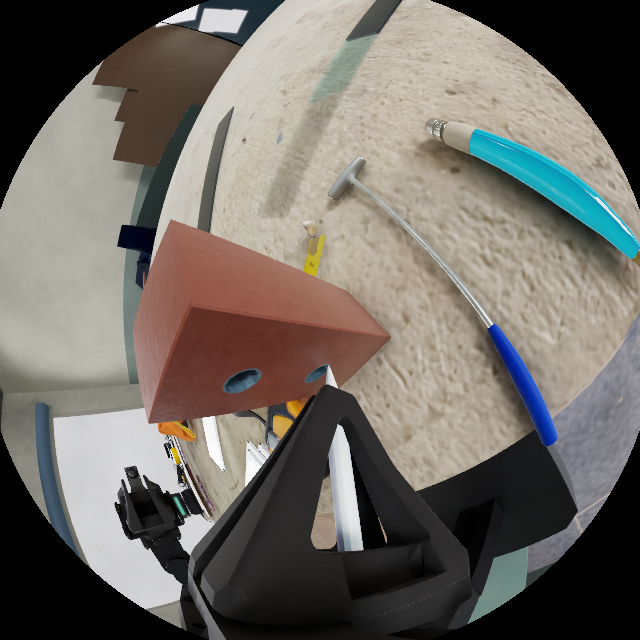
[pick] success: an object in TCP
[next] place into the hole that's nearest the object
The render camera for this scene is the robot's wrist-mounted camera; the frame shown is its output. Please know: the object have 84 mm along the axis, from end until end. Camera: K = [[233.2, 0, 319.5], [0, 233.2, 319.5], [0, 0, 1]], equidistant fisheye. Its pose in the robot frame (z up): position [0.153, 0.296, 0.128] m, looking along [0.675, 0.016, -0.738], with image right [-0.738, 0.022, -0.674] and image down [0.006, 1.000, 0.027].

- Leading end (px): (328, 366)
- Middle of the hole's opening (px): (317, 373)
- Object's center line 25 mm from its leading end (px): (334, 415)
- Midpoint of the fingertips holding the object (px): (331, 396)
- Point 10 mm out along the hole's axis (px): (329, 390)
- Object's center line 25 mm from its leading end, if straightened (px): (362, 410)
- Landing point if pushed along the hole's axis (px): (327, 364)
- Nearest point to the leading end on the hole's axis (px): (319, 375)
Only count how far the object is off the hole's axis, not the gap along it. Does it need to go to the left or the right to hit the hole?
left
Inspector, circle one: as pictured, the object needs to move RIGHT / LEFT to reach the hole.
Left
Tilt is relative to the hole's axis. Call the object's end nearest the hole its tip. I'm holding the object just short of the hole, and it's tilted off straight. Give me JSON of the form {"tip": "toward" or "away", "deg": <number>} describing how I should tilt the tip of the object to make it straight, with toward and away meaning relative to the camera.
{"tip": "toward", "deg": 24}
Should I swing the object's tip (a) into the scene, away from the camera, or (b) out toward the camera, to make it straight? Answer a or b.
b
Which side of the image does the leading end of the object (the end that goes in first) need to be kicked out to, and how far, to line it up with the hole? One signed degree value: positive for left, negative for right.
23°
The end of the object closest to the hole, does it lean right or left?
It leans right.
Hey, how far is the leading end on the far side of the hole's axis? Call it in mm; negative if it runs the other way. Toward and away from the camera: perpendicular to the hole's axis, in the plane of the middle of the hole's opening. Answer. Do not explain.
-3.1
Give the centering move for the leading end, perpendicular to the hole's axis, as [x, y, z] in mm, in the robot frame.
[4.5, 4.8, 1.5]
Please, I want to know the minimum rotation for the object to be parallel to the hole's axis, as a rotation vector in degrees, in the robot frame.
[-22, -24, 4]
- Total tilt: 33°
